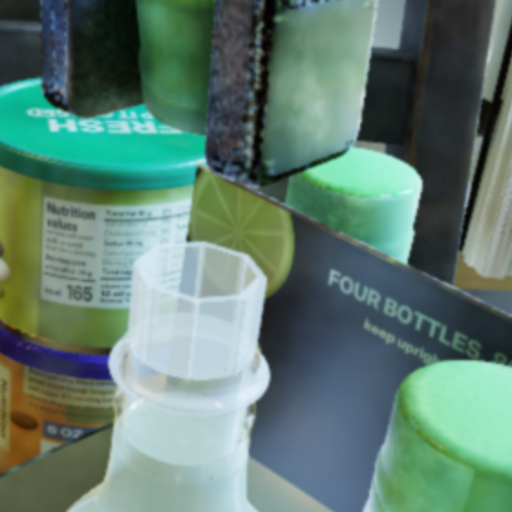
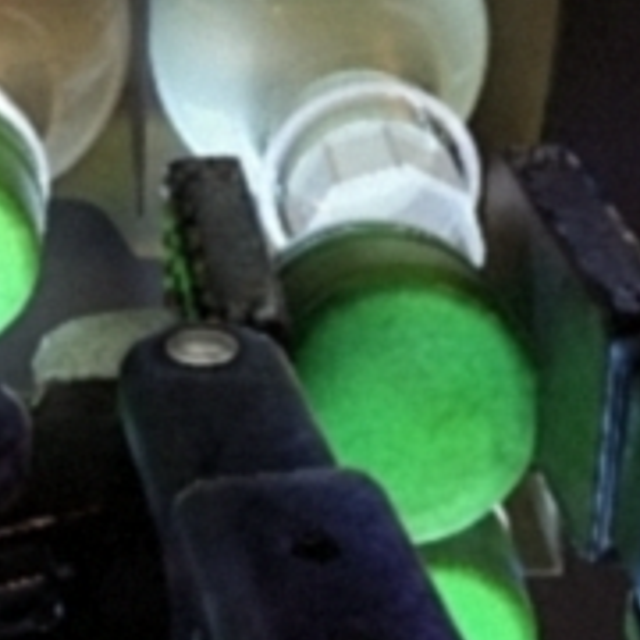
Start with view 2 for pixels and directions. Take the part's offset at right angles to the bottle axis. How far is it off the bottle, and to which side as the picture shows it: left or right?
5.7 mm to the left
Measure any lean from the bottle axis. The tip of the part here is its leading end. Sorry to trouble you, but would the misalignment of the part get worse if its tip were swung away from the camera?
Yes
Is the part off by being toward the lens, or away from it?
Toward the lens, 7.3 mm.
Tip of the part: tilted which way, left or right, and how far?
5° to the left
